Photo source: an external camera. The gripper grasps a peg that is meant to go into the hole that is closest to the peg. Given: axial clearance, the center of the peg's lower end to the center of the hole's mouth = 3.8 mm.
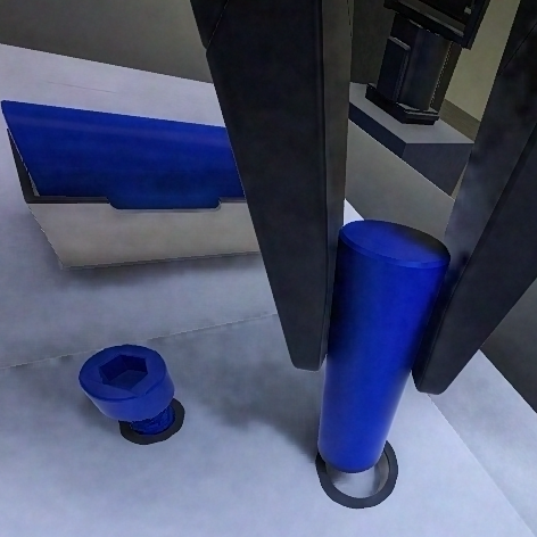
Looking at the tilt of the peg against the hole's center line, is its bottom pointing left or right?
Right
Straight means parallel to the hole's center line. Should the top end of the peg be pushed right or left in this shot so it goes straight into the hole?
Right.
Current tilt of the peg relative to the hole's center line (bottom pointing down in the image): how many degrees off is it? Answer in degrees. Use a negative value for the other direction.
11
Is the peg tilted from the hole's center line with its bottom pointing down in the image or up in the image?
Down
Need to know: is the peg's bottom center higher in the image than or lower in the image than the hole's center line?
Higher
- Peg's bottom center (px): (350, 445)
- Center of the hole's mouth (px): (358, 463)
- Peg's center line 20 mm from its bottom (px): (363, 389)
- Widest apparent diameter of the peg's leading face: 64 px
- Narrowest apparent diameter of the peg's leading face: 53 px
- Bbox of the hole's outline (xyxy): [325, 433, 389, 497]
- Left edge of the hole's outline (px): (325, 460)
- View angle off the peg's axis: 36°
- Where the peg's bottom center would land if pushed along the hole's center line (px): (346, 451)
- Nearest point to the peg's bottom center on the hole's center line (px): (362, 458)
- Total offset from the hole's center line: 4.5 mm
